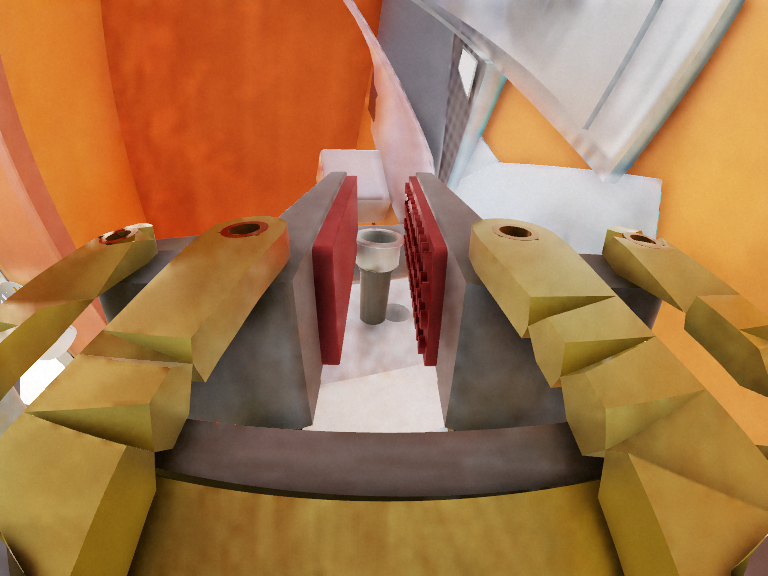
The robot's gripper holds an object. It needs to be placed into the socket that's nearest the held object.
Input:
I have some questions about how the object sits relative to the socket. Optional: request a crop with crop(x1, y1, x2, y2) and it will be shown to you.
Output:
crop(290, 230, 430, 370)
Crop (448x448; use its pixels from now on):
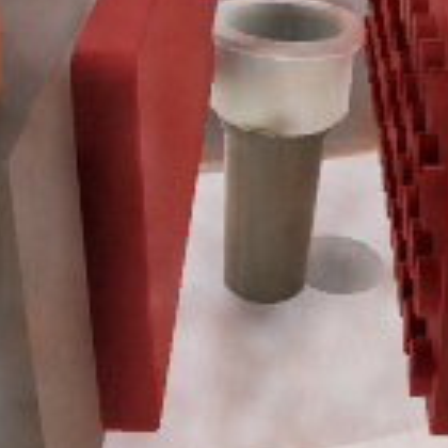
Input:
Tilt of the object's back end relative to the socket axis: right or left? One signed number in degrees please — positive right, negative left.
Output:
-2
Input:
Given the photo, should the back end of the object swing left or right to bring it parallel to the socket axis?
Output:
right
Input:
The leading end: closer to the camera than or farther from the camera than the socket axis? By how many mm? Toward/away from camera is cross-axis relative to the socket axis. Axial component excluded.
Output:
closer, 7 mm
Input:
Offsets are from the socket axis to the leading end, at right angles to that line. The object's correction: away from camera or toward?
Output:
Away from the camera.
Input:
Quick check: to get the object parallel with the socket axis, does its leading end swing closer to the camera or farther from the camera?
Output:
farther
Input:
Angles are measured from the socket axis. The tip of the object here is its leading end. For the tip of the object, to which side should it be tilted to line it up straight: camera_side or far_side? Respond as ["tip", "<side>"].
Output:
["tip", "far_side"]
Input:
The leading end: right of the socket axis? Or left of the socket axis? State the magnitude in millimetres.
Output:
left, 7 mm
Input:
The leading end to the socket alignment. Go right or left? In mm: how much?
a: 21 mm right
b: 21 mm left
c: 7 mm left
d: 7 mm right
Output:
d
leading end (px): (263, 284)
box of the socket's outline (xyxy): [287, 235, 384, 294]
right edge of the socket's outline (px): (385, 270)
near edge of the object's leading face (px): (259, 307)
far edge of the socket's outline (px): (338, 235)
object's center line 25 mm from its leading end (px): (282, 46)
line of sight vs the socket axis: 54 deg
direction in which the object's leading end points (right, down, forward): [-0.08, 0.89, 0.45]
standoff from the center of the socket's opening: 1 mm
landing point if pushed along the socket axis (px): (262, 293)
